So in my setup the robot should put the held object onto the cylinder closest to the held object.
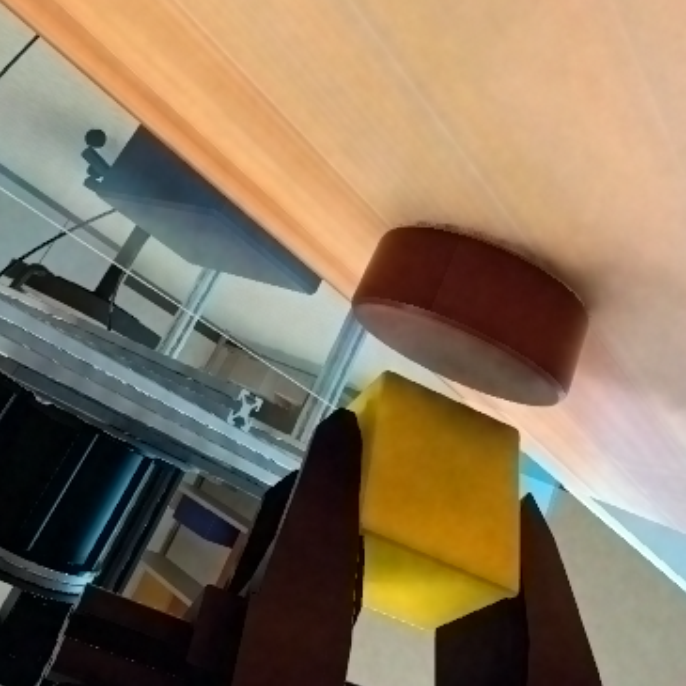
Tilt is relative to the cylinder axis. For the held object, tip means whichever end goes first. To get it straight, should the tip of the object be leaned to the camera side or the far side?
Lean it 24° to the camera side.
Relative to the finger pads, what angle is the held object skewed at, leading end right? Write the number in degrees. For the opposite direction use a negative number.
0
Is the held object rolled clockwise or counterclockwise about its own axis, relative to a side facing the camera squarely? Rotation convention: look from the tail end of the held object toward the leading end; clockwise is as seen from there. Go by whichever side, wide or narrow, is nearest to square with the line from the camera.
clockwise
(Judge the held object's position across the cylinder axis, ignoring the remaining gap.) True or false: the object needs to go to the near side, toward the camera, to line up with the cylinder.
True
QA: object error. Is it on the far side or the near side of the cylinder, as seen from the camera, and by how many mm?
Far side, 17.0 mm
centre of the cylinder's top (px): [450, 358]
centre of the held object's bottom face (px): [417, 428]
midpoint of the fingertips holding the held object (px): [407, 481]
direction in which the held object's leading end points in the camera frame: [0.19, -0.63, 0.76]
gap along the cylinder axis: 11.8 mm
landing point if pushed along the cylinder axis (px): [439, 373]
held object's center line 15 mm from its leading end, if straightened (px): [387, 503]
